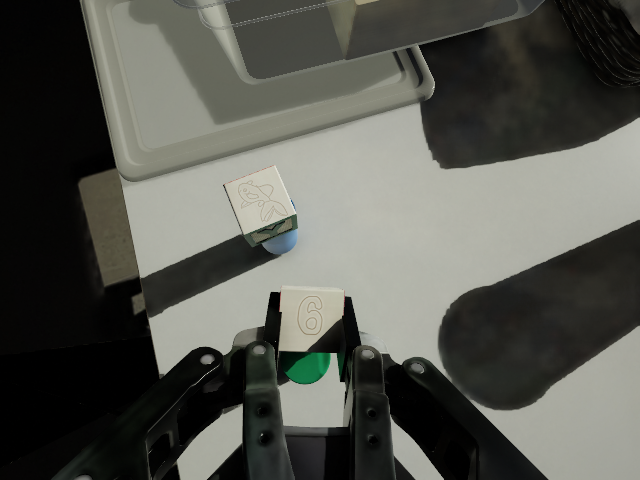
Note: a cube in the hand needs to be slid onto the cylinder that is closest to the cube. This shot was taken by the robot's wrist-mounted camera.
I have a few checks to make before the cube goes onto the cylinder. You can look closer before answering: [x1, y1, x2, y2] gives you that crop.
[200, 220, 440, 460]
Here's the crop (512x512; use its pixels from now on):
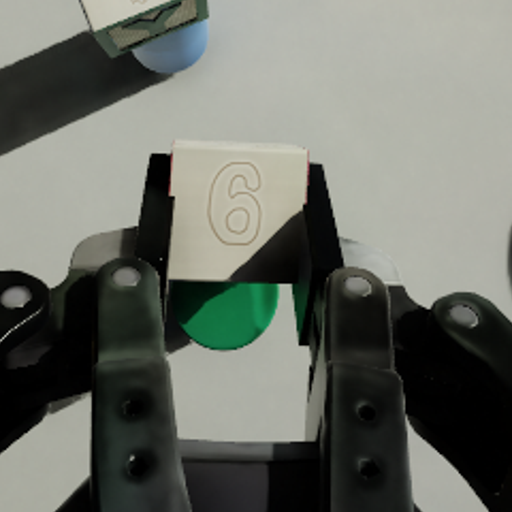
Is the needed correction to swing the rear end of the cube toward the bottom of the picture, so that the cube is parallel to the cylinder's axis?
no
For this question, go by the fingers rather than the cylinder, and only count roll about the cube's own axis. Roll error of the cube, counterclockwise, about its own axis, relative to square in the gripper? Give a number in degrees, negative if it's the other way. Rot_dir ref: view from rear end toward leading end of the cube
+1
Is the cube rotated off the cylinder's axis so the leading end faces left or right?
left
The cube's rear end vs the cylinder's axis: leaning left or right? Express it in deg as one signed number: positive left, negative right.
-3
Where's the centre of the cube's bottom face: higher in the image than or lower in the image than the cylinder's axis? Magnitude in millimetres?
23.7 mm higher
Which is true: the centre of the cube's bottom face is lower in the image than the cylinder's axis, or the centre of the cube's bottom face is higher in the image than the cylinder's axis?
higher
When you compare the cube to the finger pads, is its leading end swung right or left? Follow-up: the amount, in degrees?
0°
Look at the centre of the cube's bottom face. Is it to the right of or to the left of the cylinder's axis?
right
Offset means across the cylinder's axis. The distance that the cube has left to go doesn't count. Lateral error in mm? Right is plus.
0.9 mm
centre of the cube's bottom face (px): (229, 198)
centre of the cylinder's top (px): (224, 291)
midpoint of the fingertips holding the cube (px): (232, 192)
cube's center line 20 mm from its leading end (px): (234, 209)
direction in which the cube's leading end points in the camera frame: [-0.10, 0.09, 0.99]
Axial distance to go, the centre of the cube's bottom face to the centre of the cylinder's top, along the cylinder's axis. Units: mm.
Unclear from nearly end-on: probably 3 to 24 mm. A look from the side would help.
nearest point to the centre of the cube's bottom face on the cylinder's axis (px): (224, 294)
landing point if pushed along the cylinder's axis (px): (229, 199)
